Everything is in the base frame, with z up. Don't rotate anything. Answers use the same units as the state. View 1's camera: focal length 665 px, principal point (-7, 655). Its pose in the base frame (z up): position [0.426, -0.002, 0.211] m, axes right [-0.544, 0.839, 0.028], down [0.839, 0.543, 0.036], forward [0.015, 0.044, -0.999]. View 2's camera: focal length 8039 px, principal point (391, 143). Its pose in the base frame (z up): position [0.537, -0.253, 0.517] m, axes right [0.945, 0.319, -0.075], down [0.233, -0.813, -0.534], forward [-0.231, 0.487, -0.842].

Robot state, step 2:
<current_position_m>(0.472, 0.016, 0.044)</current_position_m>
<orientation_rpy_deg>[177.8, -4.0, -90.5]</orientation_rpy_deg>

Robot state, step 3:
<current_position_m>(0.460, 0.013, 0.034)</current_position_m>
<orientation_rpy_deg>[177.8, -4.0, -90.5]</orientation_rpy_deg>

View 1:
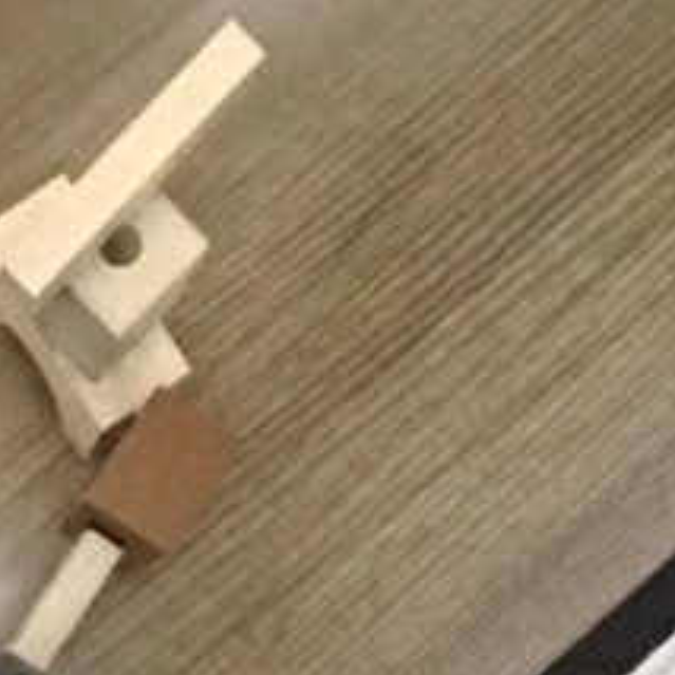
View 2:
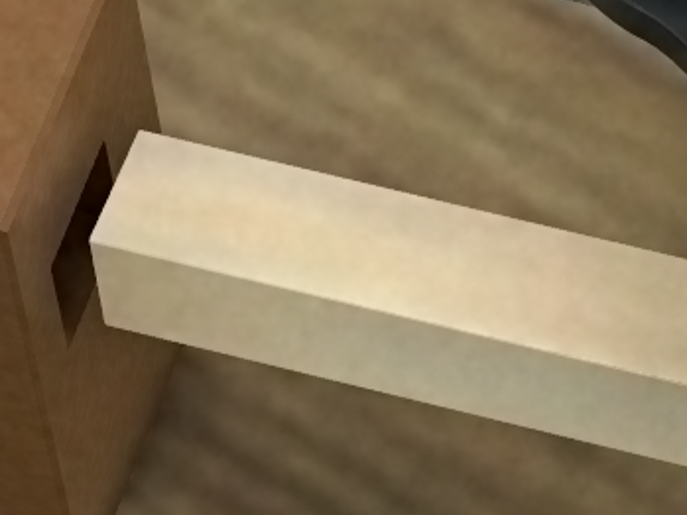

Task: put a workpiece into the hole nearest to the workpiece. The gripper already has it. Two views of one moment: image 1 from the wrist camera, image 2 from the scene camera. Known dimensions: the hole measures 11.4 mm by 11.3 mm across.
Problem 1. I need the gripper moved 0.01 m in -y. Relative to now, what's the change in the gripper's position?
(0.000, -0.010, 0.000)
